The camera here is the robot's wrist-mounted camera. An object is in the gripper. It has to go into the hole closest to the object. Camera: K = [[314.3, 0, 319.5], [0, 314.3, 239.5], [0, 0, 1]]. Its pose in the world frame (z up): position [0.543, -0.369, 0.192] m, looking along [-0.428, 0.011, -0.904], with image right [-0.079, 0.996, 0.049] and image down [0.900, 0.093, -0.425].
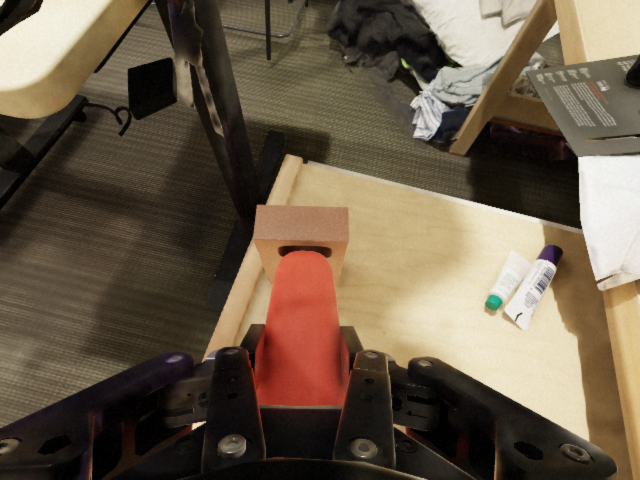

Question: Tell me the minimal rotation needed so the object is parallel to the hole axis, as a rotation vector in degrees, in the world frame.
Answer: [-1, 12, -1]
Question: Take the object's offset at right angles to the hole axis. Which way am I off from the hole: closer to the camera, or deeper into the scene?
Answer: Closer to the camera.
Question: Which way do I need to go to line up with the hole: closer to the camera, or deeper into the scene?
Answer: Deeper into the scene.
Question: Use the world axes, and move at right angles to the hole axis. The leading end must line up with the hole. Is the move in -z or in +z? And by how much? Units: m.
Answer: 0.010 m -z
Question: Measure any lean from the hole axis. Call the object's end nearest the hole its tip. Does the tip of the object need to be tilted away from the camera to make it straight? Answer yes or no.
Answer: no
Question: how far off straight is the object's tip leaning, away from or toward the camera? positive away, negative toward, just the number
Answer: +13°
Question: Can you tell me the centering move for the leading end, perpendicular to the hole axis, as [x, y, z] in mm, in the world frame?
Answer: [0.0, -0.1, -9.5]
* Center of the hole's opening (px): (305, 252)
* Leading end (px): (304, 255)
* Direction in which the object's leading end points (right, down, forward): [0.00, -0.79, 0.61]
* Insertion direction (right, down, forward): [0.02, -0.90, 0.43]
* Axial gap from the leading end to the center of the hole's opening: 0.006 m
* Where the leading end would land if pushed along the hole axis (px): (305, 246)
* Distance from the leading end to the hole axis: 0.010 m
